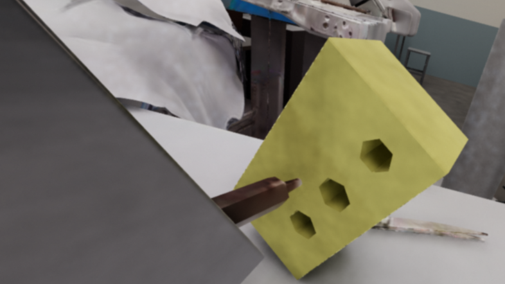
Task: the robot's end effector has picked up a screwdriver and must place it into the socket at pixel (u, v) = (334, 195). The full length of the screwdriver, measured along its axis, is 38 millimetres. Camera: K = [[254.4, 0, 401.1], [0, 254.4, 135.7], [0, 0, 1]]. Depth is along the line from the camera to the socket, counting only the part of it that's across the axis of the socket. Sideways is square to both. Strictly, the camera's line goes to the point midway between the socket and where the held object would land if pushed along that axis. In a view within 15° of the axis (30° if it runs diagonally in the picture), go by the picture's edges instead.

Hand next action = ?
Tilt the screwdriver's back end 6 deg toward the bottom of the picture and 4 deg away from the viewer, pivoting on its leading end. Shift the screwdriver 0.0089 m toward the bottom of the picture and 0.0038 m toward the viewer. Then guide it straight in.
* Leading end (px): (299, 182)
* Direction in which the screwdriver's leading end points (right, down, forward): [0.42, -0.17, 0.89]
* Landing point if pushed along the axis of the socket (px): (310, 175)
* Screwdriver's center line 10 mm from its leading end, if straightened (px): (269, 199)
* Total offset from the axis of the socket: 0.0097 m
